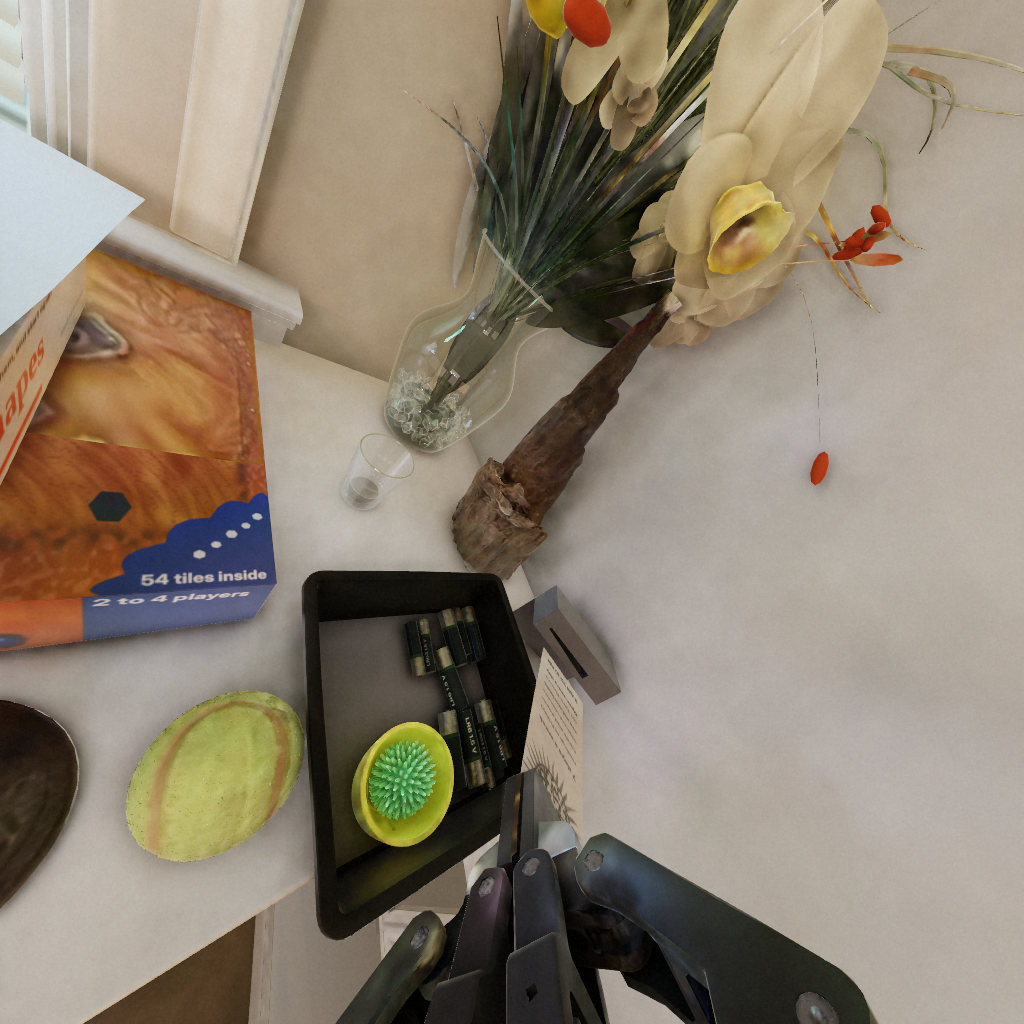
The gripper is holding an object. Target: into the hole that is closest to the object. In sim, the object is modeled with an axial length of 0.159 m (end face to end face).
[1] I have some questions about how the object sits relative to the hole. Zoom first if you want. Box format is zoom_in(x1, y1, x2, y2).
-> zoom_in(380, 520, 840, 980)
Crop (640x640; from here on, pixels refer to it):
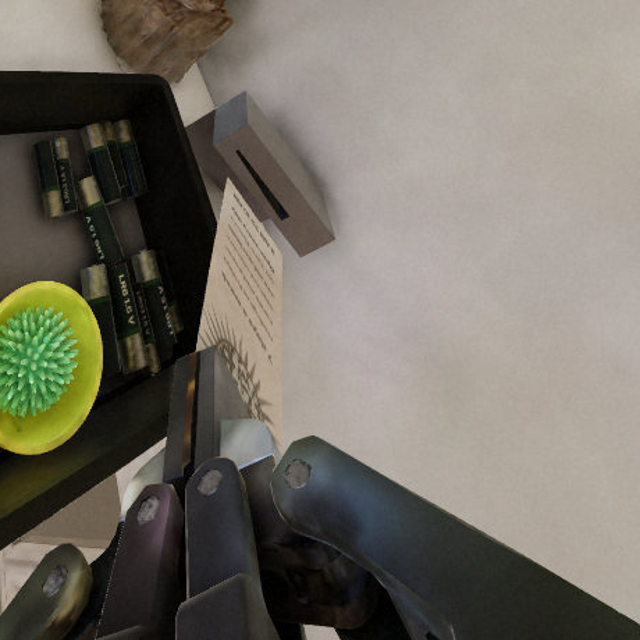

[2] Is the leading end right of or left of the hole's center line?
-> Left

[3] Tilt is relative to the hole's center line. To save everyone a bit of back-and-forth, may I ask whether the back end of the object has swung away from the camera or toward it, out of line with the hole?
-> Toward

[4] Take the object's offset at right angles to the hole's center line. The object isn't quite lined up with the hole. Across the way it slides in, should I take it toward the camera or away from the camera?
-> away

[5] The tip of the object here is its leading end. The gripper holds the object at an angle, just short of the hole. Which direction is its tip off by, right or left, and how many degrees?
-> Right, 3 degrees

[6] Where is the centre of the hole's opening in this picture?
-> [263, 184]

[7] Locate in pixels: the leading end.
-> [254, 215]

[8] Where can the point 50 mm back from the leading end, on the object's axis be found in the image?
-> [251, 262]

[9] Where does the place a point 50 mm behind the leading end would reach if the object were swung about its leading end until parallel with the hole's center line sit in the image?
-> [259, 287]

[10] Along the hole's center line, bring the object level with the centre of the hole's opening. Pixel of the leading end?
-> [252, 181]

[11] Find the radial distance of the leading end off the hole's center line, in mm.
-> 6.8 mm
